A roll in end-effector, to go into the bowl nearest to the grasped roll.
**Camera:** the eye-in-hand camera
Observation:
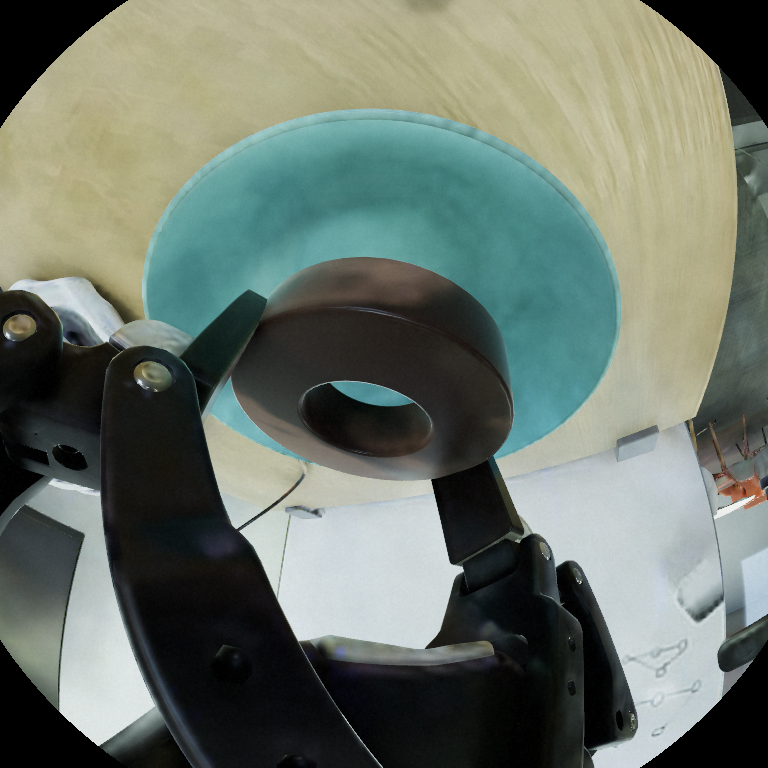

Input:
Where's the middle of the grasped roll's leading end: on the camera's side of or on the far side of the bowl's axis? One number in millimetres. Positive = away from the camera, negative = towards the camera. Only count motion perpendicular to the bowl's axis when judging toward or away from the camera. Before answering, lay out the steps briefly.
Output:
Leading end at [376, 370], bowl at [370, 386]
Gap along the axis ≈ 6.7 mm
Pushed straight in, it lands at [378, 353]
Its miss has a component of 33.6 px towards the camera
Scale that way ≈ 1.93 px/mm
Offset = 33.6 / 1.93 = 17.4 mm
Final answer: -17.4

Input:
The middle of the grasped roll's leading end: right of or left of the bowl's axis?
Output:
Right

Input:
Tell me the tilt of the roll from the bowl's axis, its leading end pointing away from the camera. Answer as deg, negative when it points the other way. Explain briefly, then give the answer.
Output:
Leading end at [376, 370]
10 mm back along its center line: [370, 397]
If it were straight, that would be at [373, 398]
The difference has a component of 0.4 px towards the camera
At about 2.06 px/mm, that's 0.4 / 2.06 = 0.2 mm
Its rear end leans asin(0.2 / 10) = 1° that way, so its leading end points away from the camera
Final answer: 1

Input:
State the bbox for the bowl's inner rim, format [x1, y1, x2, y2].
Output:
[146, 120, 615, 473]

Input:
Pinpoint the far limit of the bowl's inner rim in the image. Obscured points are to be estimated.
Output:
[361, 472]

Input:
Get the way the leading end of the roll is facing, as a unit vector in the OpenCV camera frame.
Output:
[0.16, -0.77, 0.62]
